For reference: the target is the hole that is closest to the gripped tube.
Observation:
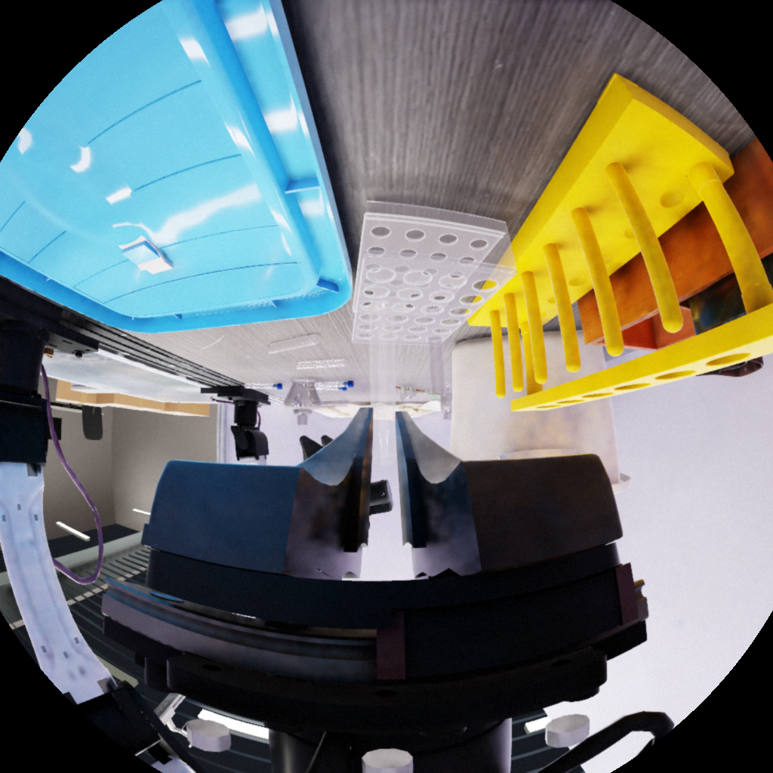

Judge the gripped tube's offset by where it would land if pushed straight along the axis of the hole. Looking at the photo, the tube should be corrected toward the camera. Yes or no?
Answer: No
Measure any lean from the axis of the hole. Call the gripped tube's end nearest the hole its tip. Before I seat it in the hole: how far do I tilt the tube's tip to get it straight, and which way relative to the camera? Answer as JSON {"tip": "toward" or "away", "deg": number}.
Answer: {"tip": "away", "deg": 15}
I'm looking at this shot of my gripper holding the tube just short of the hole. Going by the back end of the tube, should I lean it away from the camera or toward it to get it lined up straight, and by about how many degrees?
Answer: Toward the camera, 15°
